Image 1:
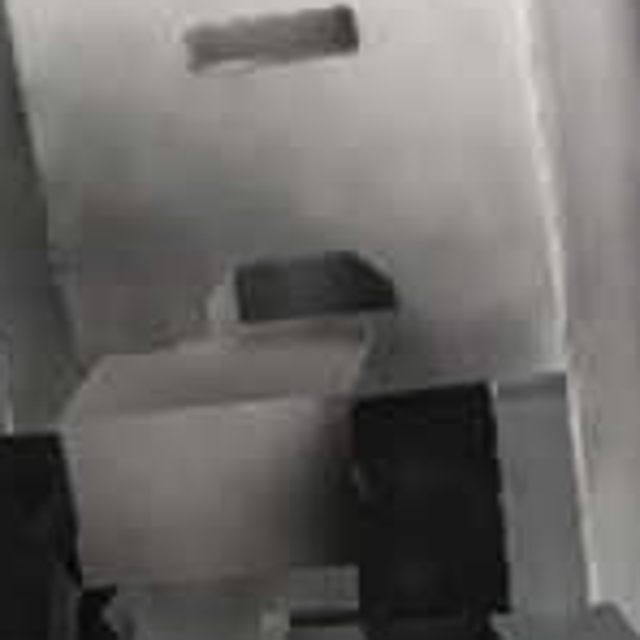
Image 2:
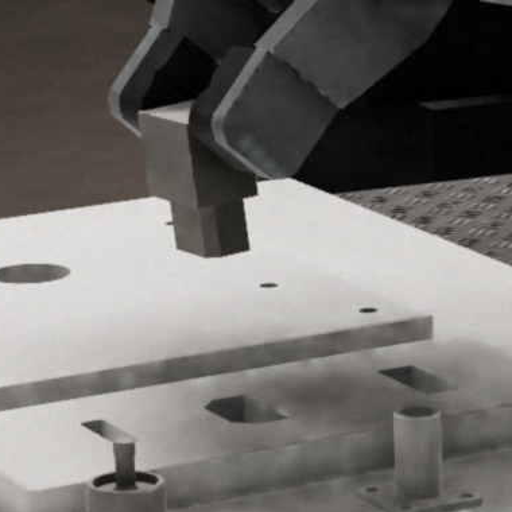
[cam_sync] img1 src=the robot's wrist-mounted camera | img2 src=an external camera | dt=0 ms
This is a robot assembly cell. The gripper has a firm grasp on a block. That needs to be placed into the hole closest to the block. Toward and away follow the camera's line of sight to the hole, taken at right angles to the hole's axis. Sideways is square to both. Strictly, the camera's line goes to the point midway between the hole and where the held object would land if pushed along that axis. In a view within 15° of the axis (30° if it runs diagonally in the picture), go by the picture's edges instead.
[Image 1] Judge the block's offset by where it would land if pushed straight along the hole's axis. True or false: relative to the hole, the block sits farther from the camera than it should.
False

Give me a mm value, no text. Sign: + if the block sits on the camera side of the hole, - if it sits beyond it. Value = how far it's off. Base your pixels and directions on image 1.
4.7

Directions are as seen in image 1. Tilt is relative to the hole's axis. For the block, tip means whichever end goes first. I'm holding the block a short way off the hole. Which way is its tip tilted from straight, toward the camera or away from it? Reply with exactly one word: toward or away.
away

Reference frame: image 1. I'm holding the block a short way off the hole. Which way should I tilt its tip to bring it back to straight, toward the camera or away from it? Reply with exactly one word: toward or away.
toward
